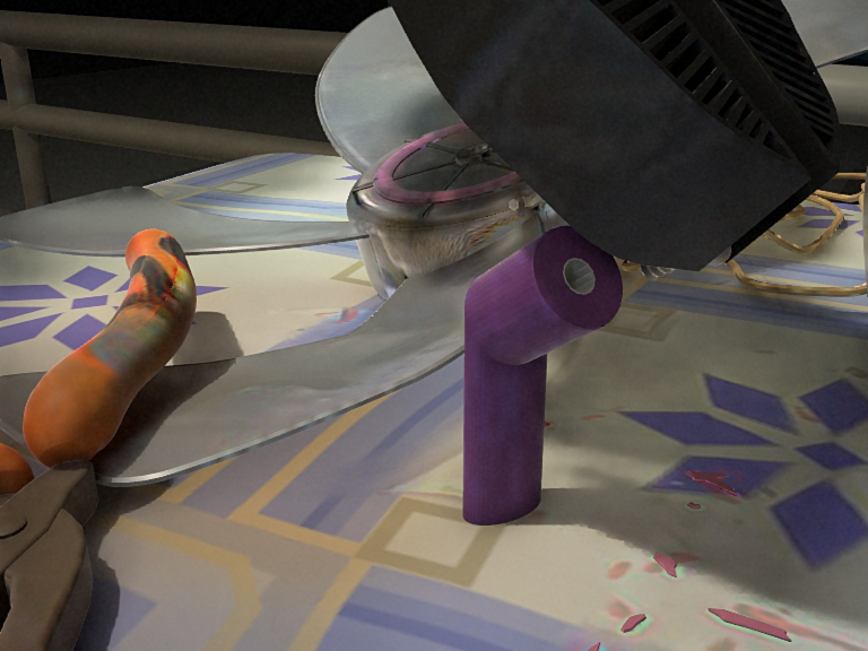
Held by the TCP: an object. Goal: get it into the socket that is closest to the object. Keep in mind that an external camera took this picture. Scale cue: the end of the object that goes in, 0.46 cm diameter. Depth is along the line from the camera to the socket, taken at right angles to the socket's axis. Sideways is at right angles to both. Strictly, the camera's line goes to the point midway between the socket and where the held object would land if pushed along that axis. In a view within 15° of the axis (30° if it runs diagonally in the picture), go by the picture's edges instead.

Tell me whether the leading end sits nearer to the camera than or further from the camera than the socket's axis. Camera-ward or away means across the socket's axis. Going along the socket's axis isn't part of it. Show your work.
Leading end at (639, 271), socket at (579, 276)
Gap along the axis ≈ 8.4 mm
Pushed straight in, it lands at (608, 288)
Its miss has a component of 19.3 px further from the camera
Scale that way ≈ 4.27 px/mm
Offset = 19.3 / 4.27 = 4.5 mm
So: Further

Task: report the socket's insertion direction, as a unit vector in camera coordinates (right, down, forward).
[-0.46, 0.29, 0.84]

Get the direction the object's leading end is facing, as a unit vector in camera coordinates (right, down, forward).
[-0.62, 0.31, 0.72]

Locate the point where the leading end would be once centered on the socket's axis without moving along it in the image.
(609, 258)

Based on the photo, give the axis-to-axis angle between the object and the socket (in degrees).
11
